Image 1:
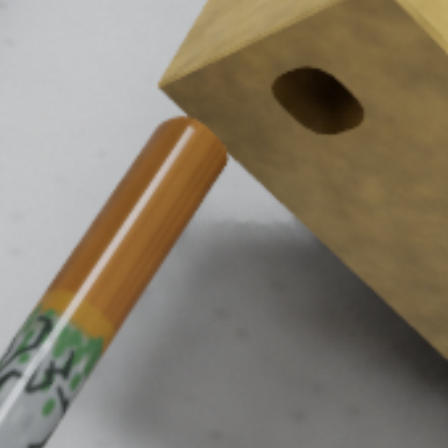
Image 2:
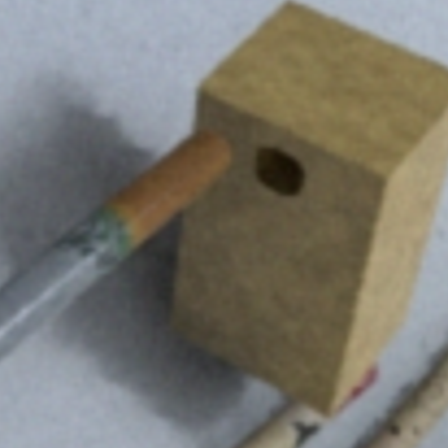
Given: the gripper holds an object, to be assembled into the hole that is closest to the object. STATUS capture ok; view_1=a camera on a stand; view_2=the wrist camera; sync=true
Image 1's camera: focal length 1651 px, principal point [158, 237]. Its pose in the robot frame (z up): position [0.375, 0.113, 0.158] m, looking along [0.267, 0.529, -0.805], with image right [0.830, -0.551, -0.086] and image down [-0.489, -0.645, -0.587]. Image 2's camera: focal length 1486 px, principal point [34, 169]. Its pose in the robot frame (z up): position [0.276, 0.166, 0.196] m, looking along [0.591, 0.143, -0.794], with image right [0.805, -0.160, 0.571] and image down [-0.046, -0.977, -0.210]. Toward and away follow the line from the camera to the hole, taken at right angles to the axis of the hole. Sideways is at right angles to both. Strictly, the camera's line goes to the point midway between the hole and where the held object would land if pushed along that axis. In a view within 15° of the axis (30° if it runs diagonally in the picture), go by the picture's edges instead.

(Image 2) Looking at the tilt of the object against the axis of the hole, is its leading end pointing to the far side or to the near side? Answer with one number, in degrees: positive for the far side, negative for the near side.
0
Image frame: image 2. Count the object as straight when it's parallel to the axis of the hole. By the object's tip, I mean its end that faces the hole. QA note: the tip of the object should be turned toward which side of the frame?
Left
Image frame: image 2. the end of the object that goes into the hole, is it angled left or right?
right
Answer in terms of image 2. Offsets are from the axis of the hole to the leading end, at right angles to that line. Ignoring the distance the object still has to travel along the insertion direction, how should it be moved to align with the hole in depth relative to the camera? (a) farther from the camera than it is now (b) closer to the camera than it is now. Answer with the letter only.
a
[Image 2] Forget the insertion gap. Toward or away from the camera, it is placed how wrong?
Too much toward the camera
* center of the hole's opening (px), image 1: [317, 101]
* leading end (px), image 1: [196, 138]
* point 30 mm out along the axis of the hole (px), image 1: [179, 365]
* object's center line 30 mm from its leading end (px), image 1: [22, 400]
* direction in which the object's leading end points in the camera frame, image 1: [0.48, -0.74, 0.46]
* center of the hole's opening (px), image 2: [279, 171]
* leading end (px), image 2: [213, 148]
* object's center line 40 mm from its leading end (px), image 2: [29, 299]
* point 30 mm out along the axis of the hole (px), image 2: [165, 294]
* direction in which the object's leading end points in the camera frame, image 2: [0.66, -0.49, 0.57]
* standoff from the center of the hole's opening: 7 mm
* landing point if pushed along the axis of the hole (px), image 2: [238, 123]
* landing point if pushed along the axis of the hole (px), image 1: [225, 86]
